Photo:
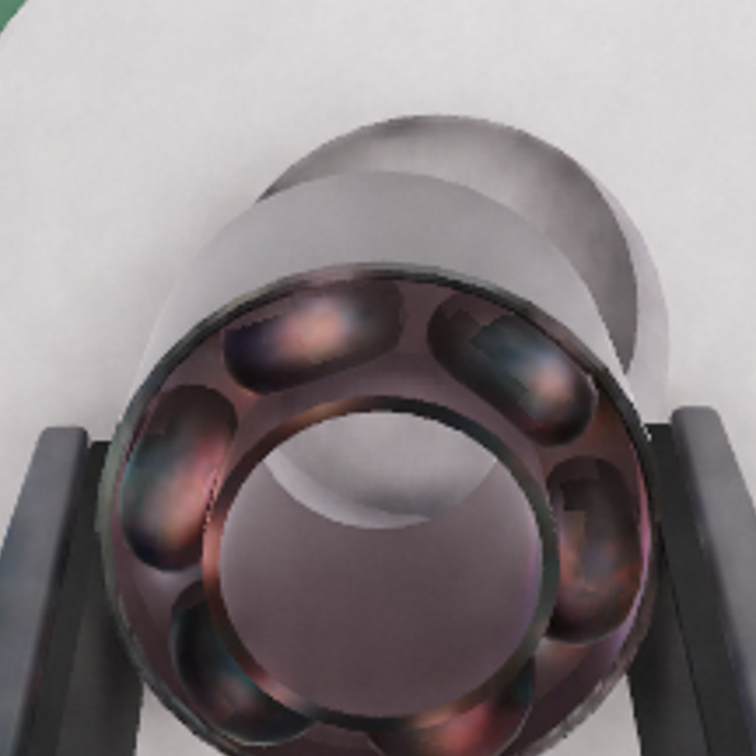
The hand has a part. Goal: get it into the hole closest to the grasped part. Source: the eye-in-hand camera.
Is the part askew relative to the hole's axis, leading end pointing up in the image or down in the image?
up
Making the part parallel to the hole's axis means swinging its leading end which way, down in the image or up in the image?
down
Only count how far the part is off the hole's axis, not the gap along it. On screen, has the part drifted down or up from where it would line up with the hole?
Down
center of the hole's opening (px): (437, 346)
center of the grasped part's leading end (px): (379, 399)
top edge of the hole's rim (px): (437, 113)
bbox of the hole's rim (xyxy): [206, 115, 668, 575]
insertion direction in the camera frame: [0.02, -0.02, 1.00]
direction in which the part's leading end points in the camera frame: [0.02, -0.16, 0.99]
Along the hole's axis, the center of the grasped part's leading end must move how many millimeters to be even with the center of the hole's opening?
Hard to tell when looking along the axis: about 0 to 20 mm. A side view would help.
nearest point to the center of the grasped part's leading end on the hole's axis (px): (439, 357)
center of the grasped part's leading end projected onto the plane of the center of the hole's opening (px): (379, 387)
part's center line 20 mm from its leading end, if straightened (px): (380, 448)
